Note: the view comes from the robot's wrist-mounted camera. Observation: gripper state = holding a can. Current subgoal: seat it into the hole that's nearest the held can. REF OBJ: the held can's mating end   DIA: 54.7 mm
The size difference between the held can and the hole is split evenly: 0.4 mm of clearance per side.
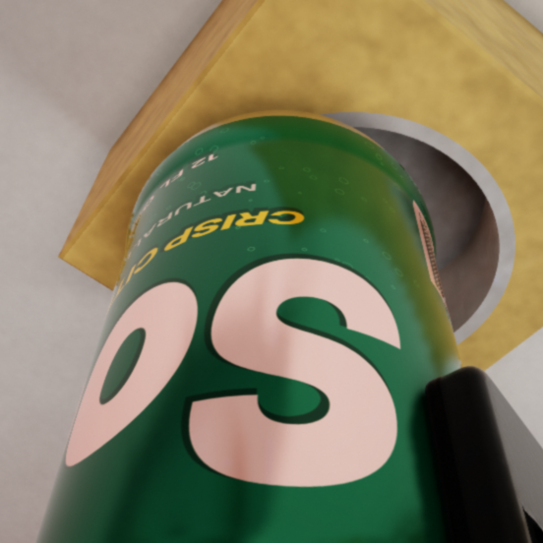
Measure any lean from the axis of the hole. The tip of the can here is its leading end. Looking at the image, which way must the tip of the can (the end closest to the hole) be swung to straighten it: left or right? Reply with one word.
right
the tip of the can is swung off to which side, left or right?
left
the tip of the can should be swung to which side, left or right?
right
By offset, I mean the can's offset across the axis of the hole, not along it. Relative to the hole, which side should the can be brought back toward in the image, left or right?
Right
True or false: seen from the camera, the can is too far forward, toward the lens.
True
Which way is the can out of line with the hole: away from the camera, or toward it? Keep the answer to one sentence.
It is out of line toward the camera.
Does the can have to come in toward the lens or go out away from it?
out
